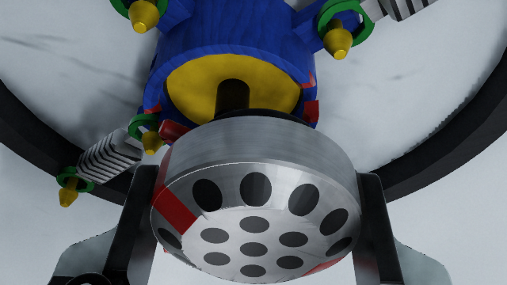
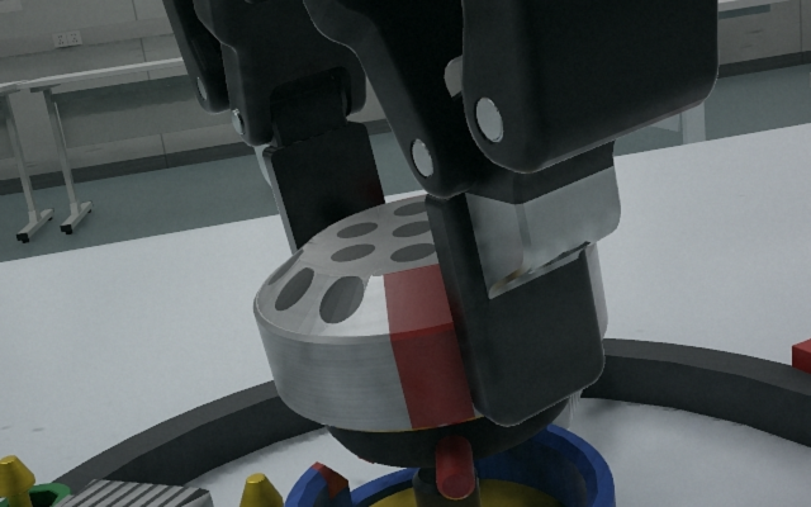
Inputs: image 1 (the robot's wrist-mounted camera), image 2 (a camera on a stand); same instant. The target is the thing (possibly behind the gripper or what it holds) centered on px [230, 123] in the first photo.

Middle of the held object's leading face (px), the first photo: (258, 159)
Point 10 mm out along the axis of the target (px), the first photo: (228, 146)
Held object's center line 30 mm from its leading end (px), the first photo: (254, 234)
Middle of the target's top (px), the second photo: (443, 471)
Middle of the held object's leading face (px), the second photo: (452, 397)
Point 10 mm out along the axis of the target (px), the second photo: (436, 421)
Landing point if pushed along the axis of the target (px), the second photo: (457, 435)
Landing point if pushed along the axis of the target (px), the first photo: (258, 140)
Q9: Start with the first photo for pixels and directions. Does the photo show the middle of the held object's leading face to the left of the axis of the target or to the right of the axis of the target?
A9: Right
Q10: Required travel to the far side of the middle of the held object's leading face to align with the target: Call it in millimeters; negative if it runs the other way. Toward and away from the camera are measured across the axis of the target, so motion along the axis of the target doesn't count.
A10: -8.6
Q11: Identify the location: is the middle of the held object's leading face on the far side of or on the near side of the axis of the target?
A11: Far side
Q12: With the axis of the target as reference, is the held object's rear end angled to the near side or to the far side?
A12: Near side
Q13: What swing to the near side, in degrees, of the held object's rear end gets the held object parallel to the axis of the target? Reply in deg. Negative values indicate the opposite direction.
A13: -6
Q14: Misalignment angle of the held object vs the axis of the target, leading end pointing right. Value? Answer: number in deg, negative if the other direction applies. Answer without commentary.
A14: +1
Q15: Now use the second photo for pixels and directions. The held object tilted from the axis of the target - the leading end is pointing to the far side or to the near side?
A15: Far side
